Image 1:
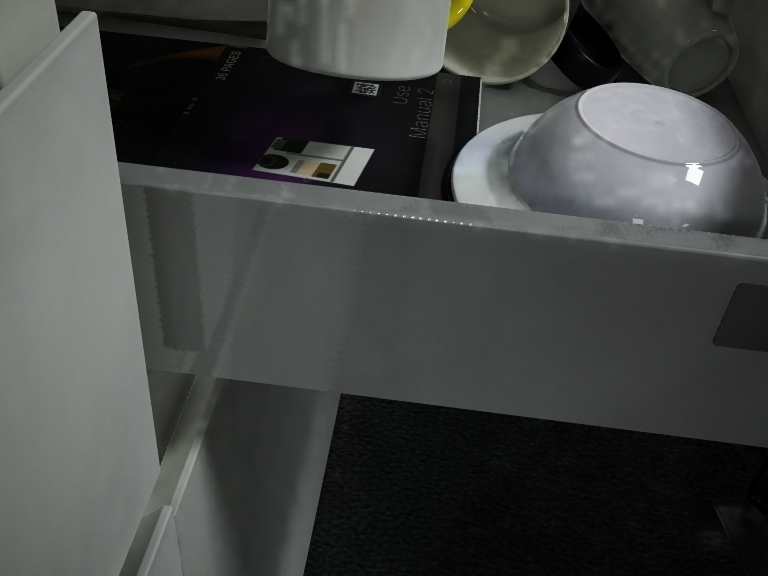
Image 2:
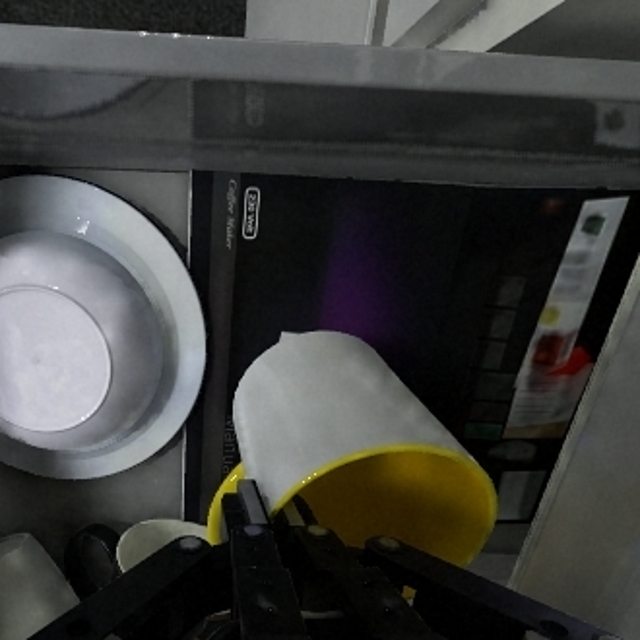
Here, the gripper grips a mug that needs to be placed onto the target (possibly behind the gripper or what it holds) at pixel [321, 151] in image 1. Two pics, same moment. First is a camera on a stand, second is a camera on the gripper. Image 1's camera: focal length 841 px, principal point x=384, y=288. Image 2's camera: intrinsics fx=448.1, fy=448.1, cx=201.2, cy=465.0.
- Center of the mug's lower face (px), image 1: x=354, y=58
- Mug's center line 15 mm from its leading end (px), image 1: x=357, y=24
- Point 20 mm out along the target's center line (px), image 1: x=322, y=115
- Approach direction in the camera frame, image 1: [-0.07, 0.77, 0.64]
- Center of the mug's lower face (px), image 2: x=309, y=404
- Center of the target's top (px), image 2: x=308, y=377
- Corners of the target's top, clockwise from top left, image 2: x=189, y=168, x=475, y=184, x=390, y=521, x=181, y=522
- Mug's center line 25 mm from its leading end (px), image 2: x=321, y=431
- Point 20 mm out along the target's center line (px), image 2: x=318, y=385
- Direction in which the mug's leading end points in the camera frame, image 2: [-0.05, -0.60, 0.79]
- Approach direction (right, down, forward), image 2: [-0.07, -0.42, 0.90]
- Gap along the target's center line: 49 mm
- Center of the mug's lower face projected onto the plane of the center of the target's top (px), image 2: x=286, y=381
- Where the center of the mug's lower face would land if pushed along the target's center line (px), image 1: x=349, y=152
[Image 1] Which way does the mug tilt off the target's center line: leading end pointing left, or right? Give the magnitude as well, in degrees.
2° left
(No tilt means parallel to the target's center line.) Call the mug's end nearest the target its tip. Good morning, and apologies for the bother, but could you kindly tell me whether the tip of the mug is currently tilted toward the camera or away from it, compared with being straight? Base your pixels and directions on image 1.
Toward
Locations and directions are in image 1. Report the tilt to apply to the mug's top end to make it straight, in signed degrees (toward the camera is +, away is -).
+12°
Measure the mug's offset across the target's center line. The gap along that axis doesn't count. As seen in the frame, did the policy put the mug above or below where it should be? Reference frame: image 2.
Below
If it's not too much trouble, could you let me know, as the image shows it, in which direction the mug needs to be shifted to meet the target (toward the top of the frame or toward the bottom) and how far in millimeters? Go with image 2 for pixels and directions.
Toward the top of the frame, 2 mm
